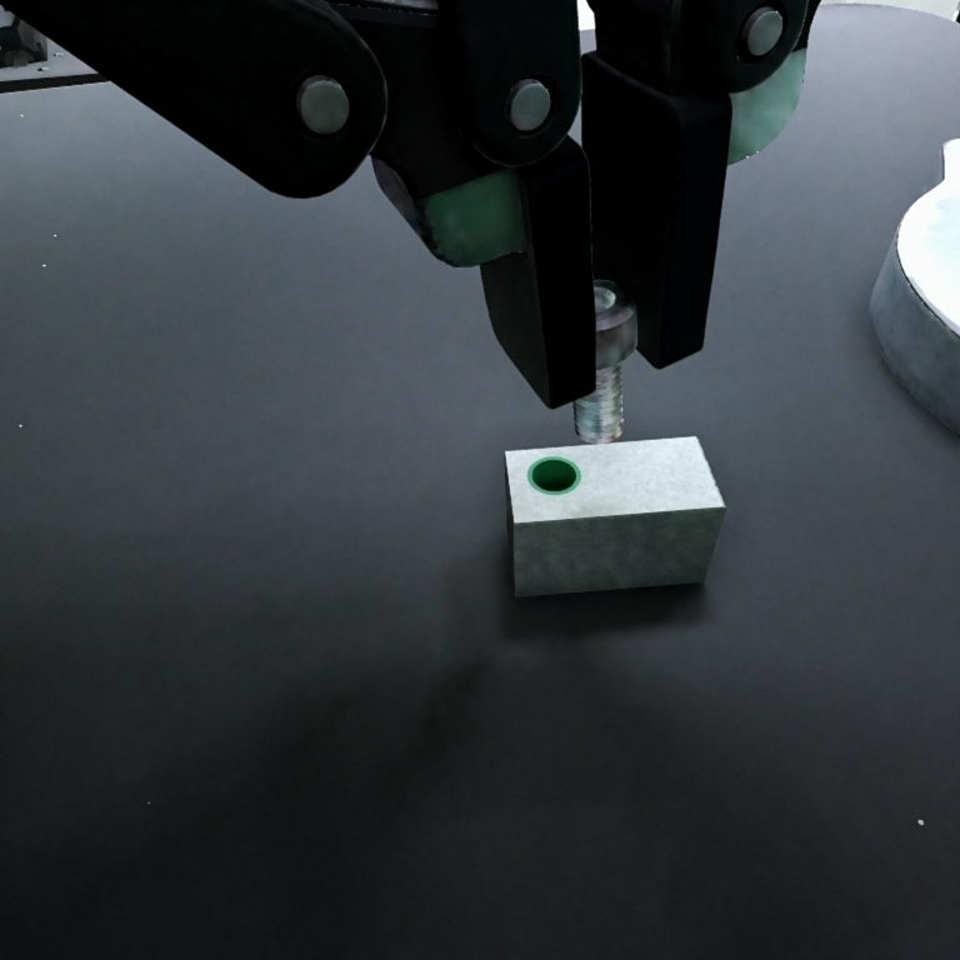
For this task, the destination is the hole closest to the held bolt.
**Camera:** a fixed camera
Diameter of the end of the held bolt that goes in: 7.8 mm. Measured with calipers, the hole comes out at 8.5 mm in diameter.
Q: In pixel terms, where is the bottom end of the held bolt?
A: [599, 427]

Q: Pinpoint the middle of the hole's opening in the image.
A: [554, 475]

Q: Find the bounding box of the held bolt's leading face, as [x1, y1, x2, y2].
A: [575, 412, 623, 443]

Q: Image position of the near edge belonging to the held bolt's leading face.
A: [598, 443]

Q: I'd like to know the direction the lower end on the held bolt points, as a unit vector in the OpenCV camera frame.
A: [0.16, 0.70, 0.70]

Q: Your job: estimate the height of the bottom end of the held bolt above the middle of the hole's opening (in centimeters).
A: 1.81 cm

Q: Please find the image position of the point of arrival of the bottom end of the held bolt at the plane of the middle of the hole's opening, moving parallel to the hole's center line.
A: [591, 500]

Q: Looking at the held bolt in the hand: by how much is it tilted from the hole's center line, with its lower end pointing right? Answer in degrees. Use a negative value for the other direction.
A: 6.8

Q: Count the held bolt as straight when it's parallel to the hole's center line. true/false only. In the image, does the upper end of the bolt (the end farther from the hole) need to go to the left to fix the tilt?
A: false

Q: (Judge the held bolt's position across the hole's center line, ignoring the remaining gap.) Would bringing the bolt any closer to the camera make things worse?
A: Yes
